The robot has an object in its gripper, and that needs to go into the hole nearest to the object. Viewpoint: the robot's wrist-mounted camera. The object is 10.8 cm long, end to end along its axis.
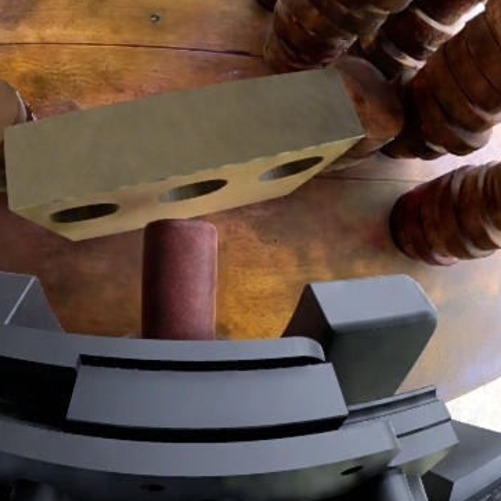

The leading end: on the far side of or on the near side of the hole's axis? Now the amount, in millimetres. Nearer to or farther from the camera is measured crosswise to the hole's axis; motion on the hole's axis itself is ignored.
Unclear from this view: probably between 11.0 mm to the near side and 2.0 mm to the far side. A closer look or another angle would help.
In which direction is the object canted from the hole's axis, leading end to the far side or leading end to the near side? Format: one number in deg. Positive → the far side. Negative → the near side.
1.3
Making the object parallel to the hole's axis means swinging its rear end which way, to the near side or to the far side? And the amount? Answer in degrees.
1.3° to the far side
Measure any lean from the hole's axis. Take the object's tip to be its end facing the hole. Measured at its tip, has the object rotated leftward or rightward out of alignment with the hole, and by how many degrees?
Rightward, 13.9°
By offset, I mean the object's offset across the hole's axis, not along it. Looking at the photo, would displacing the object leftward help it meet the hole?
No
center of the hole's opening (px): (191, 191)
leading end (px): (179, 222)
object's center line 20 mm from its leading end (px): (178, 267)
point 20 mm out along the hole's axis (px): (201, 233)
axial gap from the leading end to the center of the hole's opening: 13.9 mm
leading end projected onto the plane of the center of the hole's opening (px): (172, 192)
